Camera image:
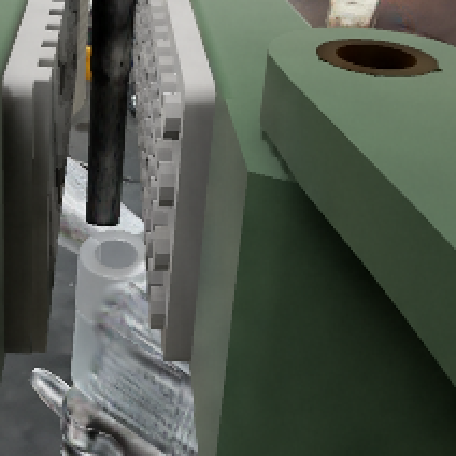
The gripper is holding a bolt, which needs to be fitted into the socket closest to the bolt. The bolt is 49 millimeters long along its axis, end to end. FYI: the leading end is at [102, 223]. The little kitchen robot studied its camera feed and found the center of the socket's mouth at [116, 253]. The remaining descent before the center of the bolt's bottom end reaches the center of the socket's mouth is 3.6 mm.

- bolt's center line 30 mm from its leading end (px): [111, 50]
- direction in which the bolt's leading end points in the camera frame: [-0.03, 0.86, 0.51]
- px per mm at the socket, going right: 6.4
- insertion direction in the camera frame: [-0.04, 0.83, 0.56]
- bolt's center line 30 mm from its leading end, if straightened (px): [113, 56]
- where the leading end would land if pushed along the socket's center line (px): [101, 240]
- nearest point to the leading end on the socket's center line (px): [117, 235]
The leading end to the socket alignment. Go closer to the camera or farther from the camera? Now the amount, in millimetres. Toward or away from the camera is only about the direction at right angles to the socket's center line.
closer, 2.7 mm
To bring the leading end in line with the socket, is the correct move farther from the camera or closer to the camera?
closer
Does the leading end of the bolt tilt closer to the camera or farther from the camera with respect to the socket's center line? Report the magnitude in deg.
closer, 4°
